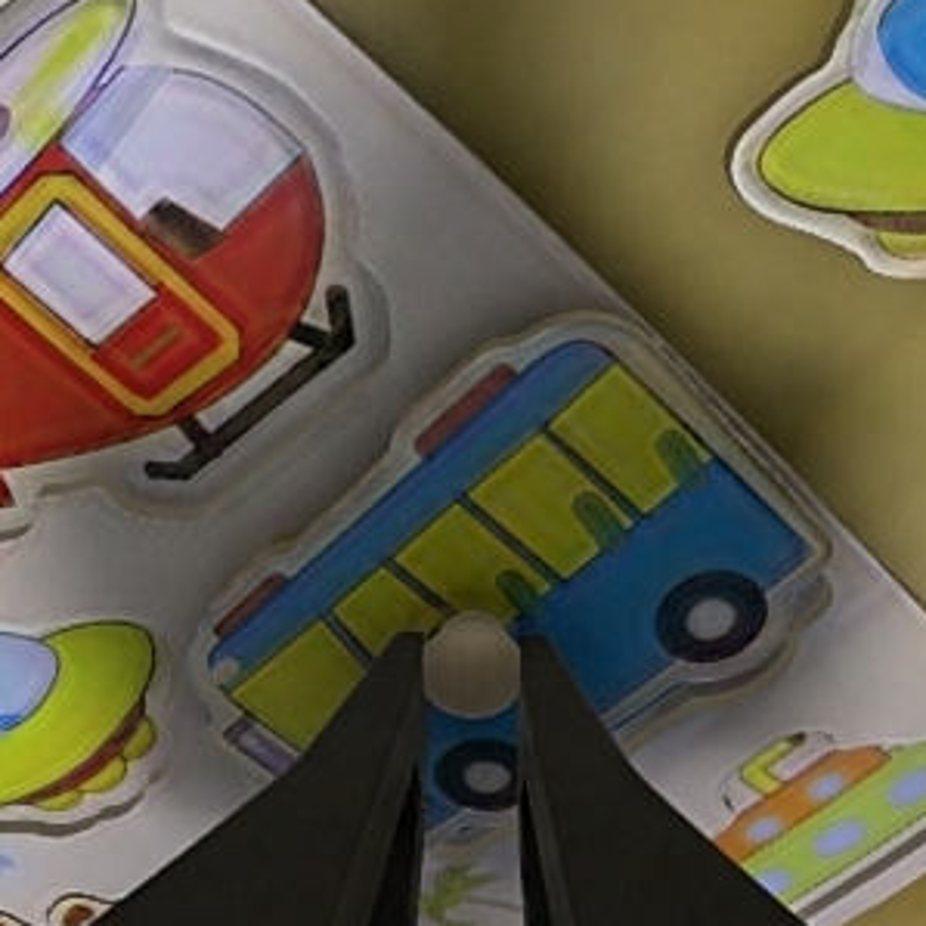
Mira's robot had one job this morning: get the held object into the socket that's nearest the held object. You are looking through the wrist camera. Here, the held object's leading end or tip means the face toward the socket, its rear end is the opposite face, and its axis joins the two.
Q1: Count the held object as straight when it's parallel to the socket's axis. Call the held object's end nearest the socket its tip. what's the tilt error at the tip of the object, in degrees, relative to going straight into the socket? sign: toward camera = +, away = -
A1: -5°
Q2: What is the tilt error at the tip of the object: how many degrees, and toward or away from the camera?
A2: 5° away from the camera
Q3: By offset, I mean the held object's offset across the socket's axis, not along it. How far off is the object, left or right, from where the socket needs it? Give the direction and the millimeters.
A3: 5 mm left
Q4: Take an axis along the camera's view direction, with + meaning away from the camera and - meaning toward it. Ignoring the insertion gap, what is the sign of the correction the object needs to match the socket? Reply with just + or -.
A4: +
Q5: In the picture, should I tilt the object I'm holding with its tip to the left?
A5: Yes
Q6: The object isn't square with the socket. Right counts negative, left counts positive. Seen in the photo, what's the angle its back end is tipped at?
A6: 5°
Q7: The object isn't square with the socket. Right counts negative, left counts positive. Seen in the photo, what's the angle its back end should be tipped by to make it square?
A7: -5°
